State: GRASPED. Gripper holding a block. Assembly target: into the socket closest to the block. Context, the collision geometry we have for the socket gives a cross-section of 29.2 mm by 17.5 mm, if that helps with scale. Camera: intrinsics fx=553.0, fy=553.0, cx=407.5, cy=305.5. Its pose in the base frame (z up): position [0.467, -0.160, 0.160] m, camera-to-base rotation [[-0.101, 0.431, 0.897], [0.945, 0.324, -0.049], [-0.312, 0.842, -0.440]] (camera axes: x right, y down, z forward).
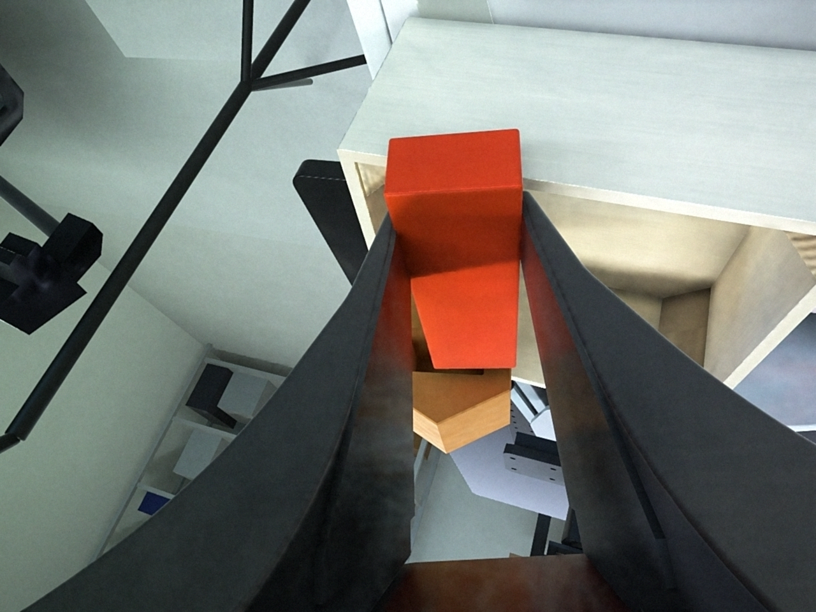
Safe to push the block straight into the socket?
Not yet. Roll the block 4 degrees clockwise, as seen from its back end. Shift the block 11 mm to the left and 4 mm further from the camera. Then slide it straight in.
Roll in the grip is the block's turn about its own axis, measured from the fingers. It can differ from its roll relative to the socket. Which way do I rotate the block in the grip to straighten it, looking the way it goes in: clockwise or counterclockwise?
counterclockwise
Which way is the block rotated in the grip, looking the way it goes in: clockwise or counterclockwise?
clockwise
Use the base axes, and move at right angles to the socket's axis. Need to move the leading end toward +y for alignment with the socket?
No
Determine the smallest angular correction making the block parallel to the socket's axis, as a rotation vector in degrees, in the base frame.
[0, -1, 0]
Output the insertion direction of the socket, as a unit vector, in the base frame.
[0.96, 0.26, 0.00]
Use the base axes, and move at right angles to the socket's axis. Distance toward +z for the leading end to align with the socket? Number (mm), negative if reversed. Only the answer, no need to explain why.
+1
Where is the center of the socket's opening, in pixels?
[443, 350]
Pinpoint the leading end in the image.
[474, 347]
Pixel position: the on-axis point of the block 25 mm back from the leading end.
[470, 313]
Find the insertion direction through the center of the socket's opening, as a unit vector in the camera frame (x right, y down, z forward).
[0.15, 0.50, 0.85]
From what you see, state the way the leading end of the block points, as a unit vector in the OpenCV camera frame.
[0.15, 0.48, 0.86]
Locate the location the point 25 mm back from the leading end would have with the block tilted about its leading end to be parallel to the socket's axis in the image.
[470, 311]
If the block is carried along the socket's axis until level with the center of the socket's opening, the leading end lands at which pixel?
[475, 355]
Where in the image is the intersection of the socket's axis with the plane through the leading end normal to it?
[442, 343]
